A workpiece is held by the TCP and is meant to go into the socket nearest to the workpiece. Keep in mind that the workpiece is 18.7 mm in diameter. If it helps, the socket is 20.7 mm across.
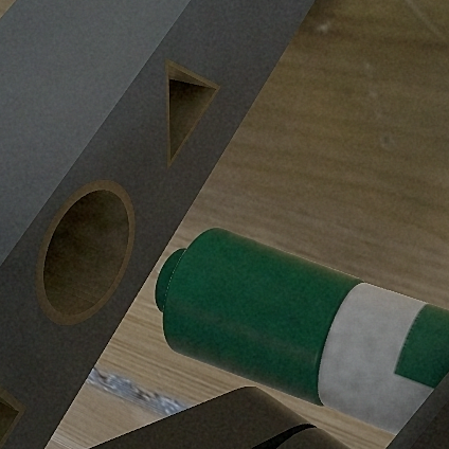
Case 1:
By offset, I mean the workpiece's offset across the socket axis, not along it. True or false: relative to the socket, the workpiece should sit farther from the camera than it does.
True
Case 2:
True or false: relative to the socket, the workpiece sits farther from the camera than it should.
False
